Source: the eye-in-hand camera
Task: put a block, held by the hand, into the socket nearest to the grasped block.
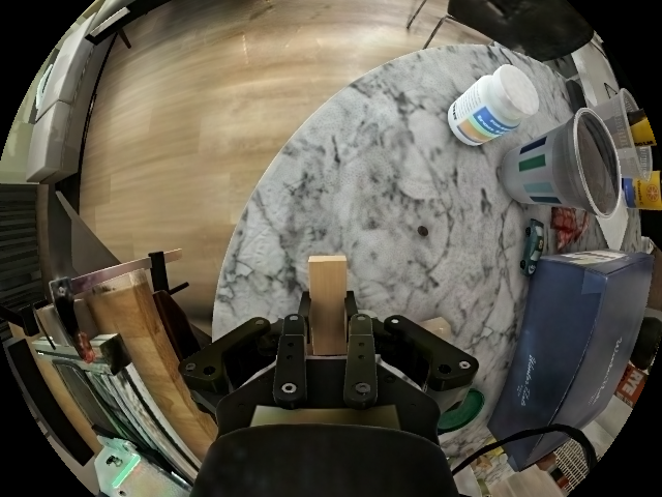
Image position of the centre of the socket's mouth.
(329, 361)
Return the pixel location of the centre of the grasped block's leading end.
(329, 349)
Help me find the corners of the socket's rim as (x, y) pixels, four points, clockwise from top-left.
(312, 355), (345, 356), (346, 368), (311, 366)
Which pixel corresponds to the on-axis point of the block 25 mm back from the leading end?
(329, 323)
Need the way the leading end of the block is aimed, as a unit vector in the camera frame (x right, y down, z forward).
[0.02, 0.98, 0.21]
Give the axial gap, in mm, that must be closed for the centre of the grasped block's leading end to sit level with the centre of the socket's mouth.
5.5 mm
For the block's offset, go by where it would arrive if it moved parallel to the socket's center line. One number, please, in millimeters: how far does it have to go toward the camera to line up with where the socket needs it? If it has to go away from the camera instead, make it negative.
+9.2 mm
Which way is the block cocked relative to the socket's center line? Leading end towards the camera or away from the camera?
Away
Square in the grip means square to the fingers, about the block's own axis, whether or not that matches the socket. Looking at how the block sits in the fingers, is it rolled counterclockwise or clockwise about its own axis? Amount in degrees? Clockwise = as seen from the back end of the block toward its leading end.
1 degree counterclockwise
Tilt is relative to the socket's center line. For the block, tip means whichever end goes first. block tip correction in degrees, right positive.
-3
